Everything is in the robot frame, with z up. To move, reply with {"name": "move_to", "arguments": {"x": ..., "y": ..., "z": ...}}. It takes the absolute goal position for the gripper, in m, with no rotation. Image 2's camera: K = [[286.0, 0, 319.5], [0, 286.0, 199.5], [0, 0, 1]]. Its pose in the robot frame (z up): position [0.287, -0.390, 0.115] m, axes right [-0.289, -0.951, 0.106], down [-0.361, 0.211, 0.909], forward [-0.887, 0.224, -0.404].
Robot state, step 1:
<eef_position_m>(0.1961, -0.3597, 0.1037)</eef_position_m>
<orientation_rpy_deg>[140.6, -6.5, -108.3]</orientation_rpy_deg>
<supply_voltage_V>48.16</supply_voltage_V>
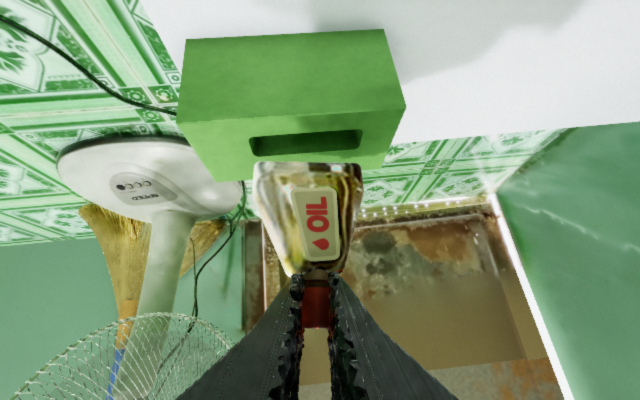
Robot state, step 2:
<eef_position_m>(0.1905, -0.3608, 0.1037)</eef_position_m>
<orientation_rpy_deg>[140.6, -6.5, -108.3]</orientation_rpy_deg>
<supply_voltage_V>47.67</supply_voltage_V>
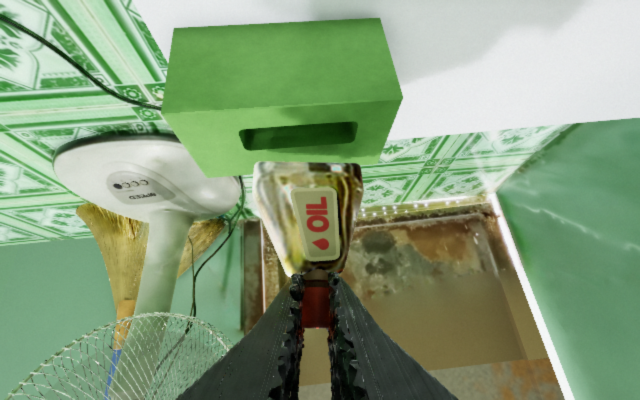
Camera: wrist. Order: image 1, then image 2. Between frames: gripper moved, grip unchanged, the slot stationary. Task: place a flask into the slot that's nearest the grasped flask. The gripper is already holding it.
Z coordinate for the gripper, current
0.1037
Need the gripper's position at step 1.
(0.1961, -0.3597, 0.1037)
